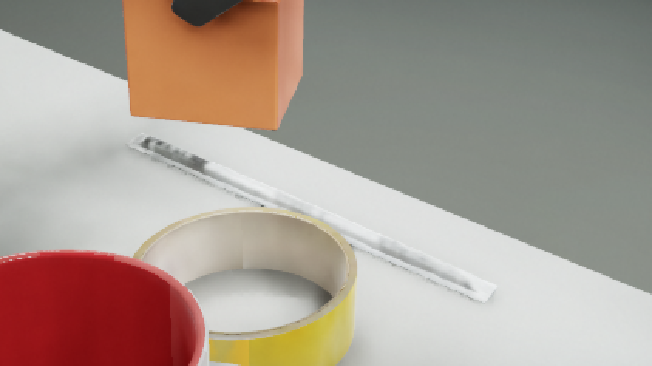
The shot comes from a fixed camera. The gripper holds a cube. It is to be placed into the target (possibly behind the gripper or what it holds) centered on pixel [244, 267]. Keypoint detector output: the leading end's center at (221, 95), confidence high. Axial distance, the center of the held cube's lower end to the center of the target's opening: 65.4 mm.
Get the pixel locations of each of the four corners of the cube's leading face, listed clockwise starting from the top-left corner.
(171, 62), (302, 75), (277, 132), (129, 117)
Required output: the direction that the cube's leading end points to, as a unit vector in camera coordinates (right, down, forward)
[-0.09, 0.88, 0.47]
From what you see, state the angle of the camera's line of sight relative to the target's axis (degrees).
55
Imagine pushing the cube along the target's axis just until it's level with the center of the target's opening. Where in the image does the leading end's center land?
(224, 241)
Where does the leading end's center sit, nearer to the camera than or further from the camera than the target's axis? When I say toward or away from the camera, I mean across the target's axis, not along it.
further
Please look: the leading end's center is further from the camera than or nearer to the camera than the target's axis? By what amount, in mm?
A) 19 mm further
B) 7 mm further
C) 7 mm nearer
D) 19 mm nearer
A
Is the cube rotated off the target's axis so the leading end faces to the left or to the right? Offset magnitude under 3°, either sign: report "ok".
ok
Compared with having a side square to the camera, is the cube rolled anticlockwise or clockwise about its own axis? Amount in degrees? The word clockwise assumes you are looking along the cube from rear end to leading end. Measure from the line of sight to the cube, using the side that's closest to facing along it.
15° clockwise
